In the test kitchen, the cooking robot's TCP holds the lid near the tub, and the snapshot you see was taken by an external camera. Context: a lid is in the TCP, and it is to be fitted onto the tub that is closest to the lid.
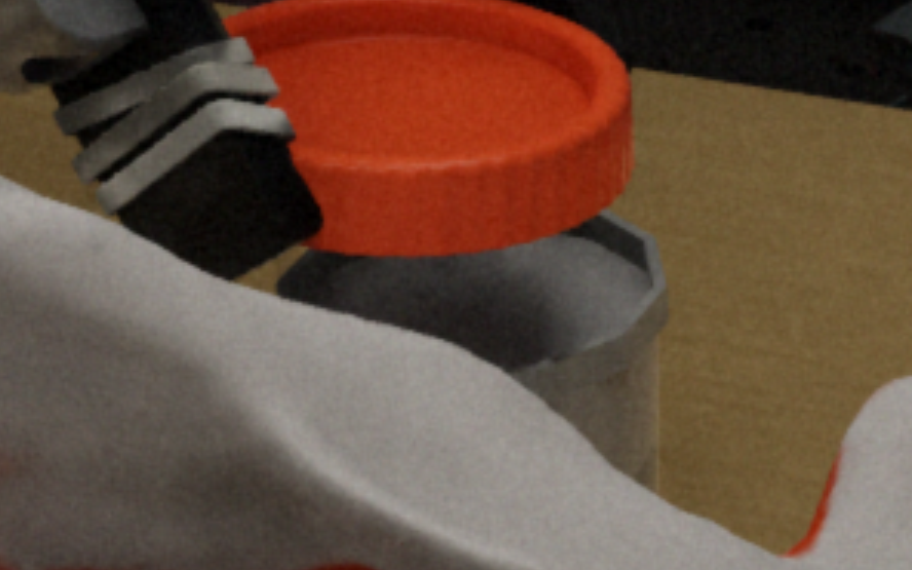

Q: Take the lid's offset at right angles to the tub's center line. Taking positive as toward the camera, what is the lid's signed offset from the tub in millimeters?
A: +13 mm
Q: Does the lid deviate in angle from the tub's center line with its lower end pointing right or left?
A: left
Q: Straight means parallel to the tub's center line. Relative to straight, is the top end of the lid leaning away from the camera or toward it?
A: It leans 2 degrees away from the camera.
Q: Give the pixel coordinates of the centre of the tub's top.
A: (469,283)
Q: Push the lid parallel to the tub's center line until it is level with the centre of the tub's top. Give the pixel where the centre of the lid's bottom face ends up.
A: (419,343)
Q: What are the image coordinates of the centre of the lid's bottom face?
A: (399,158)
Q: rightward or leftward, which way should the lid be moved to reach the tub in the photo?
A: rightward
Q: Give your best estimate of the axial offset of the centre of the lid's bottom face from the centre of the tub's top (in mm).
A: 23 mm
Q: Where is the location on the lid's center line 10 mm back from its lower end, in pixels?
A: (400,74)
